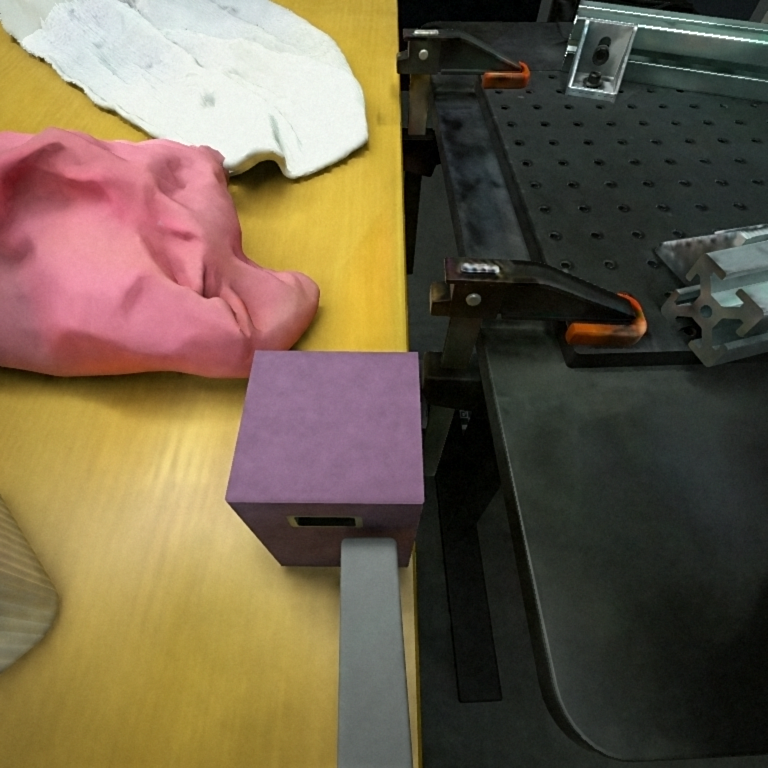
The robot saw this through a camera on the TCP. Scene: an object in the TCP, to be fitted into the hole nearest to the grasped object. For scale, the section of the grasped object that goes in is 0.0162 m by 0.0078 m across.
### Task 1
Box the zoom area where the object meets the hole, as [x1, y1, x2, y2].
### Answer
[230, 408, 590, 768]
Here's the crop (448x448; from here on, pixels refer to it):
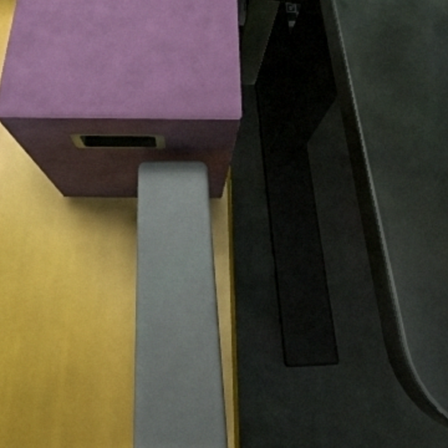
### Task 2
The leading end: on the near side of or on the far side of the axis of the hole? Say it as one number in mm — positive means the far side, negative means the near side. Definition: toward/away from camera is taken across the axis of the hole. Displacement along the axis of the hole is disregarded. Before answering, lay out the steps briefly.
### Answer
Leading end at (172, 166), hole at (118, 141)
Gap along the axis ≈ 3.3 mm
Pushed straight in, it lands at (172, 152)
Its miss has a component of 9.1 px to the far side
Scale that way ≈ 1.19 px/mm
Offset = 9.1 / 1.19 = 7.6 mm
=> 7.6
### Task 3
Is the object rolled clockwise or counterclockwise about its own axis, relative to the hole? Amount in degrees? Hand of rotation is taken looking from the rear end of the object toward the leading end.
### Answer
3° counterclockwise
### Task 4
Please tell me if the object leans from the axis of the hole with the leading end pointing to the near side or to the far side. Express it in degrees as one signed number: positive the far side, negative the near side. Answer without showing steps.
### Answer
16
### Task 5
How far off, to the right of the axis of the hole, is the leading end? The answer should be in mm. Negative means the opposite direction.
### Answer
12.8
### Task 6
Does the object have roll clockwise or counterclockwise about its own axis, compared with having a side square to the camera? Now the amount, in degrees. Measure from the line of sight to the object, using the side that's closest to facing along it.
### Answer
3° counterclockwise
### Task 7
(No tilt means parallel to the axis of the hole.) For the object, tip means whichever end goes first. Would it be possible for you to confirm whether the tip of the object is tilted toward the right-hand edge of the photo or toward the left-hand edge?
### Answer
It is tilted toward the left-hand edge.
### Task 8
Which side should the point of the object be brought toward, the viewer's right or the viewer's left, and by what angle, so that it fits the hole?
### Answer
The viewer's right, 2°
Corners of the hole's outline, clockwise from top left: (78, 135), (155, 136), (156, 147), (84, 146)
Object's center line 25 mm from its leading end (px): (174, 276)
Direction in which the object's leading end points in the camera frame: [-0.05, -0.65, 0.76]
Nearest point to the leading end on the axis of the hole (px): (117, 156)
